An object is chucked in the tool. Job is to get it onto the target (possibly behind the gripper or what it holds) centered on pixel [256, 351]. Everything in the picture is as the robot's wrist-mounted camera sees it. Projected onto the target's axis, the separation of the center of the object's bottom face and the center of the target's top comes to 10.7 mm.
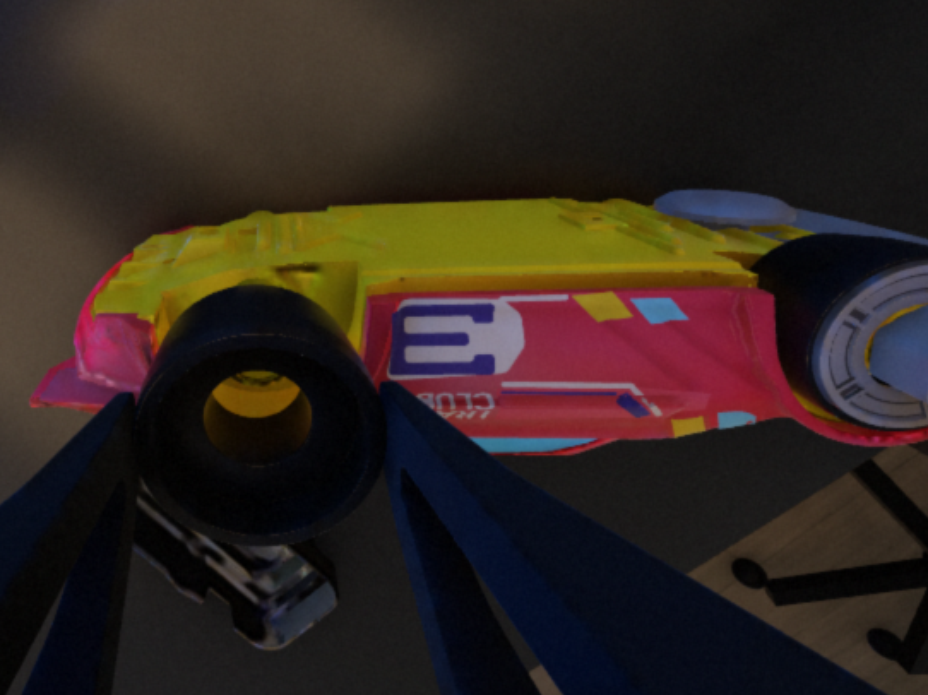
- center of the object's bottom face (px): (255, 375)
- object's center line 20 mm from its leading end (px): (258, 435)
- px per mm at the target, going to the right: 4.1
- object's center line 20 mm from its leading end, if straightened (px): (252, 432)
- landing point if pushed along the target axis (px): (256, 351)
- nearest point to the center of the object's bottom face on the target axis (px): (255, 374)

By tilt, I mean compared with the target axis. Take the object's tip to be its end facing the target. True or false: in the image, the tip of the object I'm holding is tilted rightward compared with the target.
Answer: False

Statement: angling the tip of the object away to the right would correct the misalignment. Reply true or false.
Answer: true

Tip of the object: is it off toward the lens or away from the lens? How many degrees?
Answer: Toward the lens, 2°

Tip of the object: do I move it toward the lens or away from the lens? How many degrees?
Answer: Away from the lens, 2°
